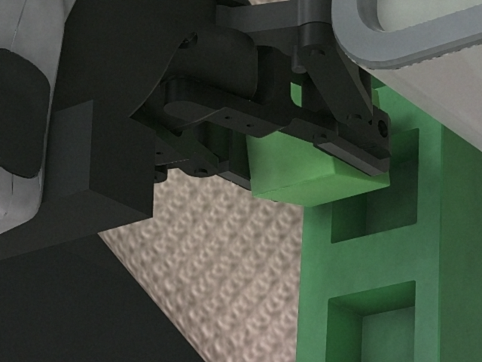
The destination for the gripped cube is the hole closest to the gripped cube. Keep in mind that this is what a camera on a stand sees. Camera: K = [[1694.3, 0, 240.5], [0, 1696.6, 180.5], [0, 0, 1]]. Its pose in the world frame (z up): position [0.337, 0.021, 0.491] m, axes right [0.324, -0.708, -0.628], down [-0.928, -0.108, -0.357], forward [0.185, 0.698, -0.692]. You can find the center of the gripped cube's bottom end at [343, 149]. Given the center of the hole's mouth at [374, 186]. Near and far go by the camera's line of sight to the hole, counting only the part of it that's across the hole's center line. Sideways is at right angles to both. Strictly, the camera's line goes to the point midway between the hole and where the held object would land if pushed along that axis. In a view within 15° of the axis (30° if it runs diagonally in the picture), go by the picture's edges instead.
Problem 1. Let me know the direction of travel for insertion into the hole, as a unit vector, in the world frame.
[0.00, 0.00, -1.00]
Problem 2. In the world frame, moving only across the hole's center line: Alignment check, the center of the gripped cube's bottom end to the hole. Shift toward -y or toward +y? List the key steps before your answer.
Move toward the bottom of the picture ≈ 5.4 mm, along [-0.95, 0.31, 0.00]
Move away from the viewer ≈ -14.2 mm, along [0.31, 0.95, 0.00]
y: 5.4 × 0.31 + -14.2 × 0.95 = -11.8 mm
Answer: -y
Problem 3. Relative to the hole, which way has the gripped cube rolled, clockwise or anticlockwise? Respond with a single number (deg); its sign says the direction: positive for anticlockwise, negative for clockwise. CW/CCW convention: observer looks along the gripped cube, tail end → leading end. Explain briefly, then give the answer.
Across its leading end, its midline runs from [337, 101] to [350, 197]
Matched to the hole, that would run from [338, 101] to [349, 197]
So it's rolled about 1° anticlockwise
Answer: 1
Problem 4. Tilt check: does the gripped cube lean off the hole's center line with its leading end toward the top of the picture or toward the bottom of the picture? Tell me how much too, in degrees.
up, 11 degrees
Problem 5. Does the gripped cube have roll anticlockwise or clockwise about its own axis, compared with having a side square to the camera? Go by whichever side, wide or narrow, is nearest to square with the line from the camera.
anticlockwise
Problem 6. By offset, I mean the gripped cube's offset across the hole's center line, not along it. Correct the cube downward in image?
Yes
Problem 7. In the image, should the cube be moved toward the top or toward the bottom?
Bottom
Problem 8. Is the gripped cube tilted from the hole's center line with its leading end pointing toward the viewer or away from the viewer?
away
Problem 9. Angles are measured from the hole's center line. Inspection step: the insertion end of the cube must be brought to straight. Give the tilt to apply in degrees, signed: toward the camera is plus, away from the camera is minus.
10°
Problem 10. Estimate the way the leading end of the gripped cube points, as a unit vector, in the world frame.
[0.24, 0.11, -0.97]
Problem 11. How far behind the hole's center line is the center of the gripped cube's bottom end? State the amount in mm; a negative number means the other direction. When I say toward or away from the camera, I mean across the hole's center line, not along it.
14.2
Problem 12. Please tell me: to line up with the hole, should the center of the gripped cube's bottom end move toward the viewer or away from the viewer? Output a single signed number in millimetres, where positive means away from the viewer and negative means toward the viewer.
-14.2
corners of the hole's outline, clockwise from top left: [334, 150], [419, 127], [417, 223], [330, 244]
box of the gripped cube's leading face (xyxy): [298, 89, 391, 207]
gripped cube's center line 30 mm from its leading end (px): [296, 138]
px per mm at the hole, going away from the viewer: 2.0
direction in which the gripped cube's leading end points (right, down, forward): [0.61, 0.11, 0.79]
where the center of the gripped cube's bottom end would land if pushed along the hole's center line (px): [358, 158]
